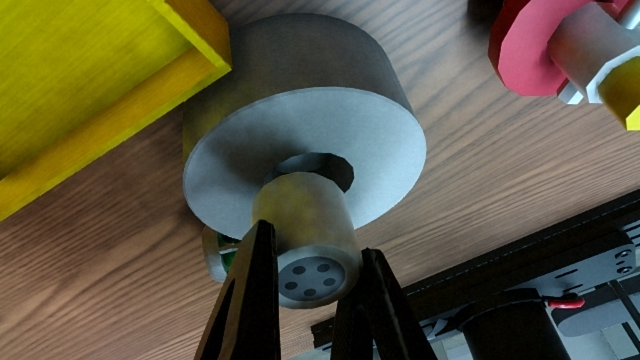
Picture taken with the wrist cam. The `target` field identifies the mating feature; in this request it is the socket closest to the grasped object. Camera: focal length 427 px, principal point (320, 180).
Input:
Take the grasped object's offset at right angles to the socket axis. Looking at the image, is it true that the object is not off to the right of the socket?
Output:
Yes
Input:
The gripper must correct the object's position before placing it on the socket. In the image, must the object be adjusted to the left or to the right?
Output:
To the right
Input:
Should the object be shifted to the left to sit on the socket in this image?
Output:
No
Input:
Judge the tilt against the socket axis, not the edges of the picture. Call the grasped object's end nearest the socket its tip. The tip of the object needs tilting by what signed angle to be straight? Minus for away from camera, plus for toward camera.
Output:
+13°
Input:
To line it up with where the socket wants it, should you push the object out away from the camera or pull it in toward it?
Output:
Push out
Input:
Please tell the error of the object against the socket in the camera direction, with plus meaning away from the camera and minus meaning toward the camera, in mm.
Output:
-4.6 mm
